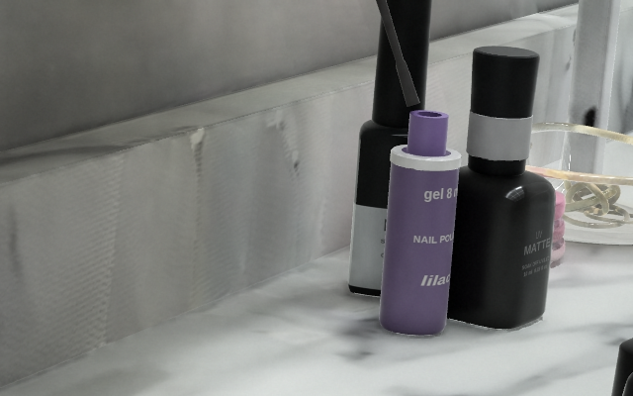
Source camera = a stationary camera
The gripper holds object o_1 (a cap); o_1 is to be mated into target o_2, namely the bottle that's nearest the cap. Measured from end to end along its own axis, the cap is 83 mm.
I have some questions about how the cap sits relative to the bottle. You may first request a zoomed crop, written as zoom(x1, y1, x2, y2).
zoom(350, 0, 500, 150)
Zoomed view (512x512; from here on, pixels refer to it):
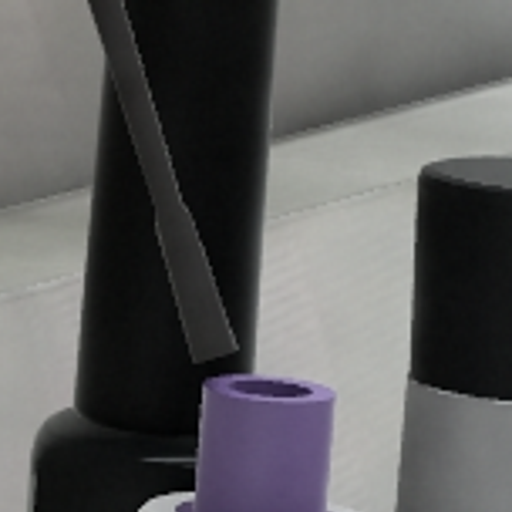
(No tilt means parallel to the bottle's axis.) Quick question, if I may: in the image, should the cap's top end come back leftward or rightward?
It should come back 22° rightward.
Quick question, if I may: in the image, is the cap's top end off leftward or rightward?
It is off 22° leftward.
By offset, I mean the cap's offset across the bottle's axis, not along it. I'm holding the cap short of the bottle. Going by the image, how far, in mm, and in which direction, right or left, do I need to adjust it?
5 mm, right
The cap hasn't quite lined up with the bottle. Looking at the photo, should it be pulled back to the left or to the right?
It should be pulled back to the right.
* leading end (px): (215, 356)
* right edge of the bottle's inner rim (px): (312, 392)
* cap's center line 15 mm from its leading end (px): (162, 184)
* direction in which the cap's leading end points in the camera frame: [0.30, 0.95, 0.07]
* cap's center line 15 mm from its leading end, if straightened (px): (229, 179)
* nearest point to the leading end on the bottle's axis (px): (272, 359)
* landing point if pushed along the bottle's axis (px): (213, 386)
